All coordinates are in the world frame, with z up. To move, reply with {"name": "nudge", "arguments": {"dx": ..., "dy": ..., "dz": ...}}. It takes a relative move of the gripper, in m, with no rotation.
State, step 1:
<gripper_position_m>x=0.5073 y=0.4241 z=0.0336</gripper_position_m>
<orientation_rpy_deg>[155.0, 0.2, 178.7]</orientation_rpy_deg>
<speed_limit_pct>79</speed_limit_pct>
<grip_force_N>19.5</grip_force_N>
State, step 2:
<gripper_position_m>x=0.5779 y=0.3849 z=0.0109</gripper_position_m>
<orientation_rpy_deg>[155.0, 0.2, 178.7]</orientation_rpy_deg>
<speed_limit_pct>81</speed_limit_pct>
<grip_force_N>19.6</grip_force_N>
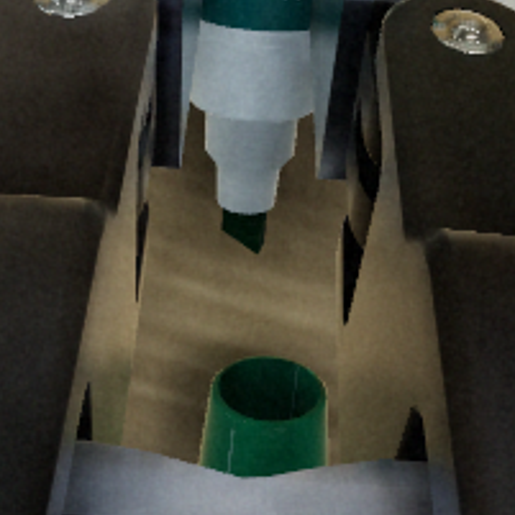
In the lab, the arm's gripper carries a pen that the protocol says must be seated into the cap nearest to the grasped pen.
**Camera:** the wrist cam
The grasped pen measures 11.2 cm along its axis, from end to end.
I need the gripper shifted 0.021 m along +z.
{"name": "nudge", "arguments": {"dx": 0.0000, "dy": 0.0000, "dz": 0.0210}}
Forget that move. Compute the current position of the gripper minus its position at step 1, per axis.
x=0.0706 y=-0.0392 z=-0.0227
